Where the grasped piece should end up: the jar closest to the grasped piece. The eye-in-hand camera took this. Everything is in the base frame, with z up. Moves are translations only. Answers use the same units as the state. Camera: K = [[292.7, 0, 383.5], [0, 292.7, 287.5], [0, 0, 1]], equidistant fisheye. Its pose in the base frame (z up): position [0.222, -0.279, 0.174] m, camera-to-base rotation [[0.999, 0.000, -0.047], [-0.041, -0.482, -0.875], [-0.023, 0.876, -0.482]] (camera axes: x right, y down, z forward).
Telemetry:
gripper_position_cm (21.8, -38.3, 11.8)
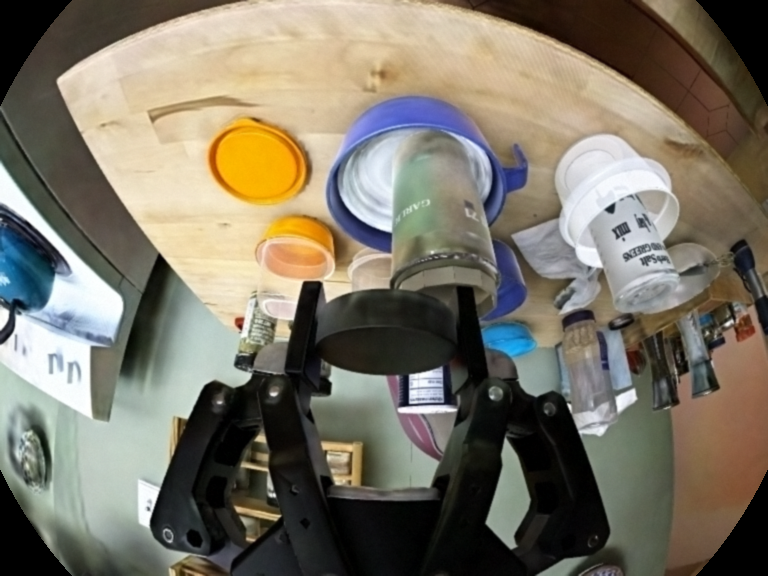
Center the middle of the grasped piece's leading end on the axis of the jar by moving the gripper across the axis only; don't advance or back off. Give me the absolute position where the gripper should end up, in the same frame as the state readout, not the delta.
(24.3, -39.6, 11.8)
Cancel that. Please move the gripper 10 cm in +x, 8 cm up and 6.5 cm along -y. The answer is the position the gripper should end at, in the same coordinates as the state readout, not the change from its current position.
(31.8, -44.8, 19.8)
